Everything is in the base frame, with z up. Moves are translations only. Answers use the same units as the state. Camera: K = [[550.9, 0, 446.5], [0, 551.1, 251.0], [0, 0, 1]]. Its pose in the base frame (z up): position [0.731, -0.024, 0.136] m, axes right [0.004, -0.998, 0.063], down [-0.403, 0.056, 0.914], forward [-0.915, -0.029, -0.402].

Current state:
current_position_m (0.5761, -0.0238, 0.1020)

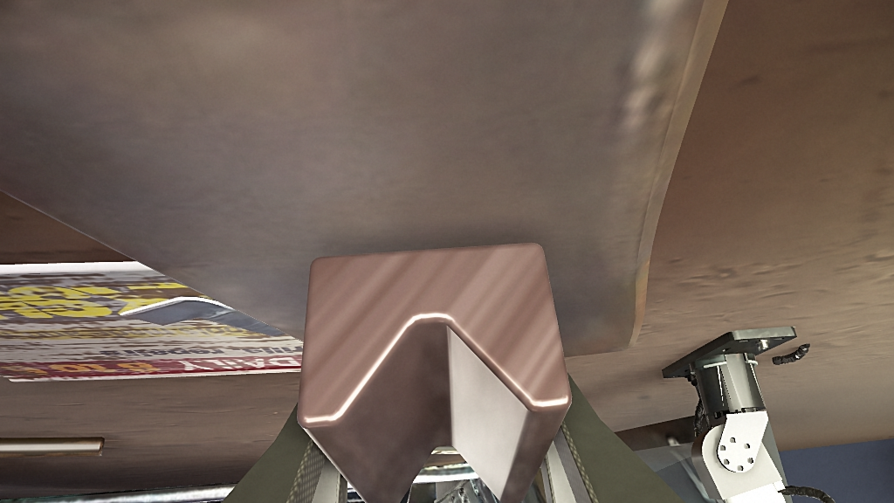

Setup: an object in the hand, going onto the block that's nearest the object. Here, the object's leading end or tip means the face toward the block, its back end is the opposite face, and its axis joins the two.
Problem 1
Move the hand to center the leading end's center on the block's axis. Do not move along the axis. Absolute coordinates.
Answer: (0.5849, -0.0254, 0.1020)
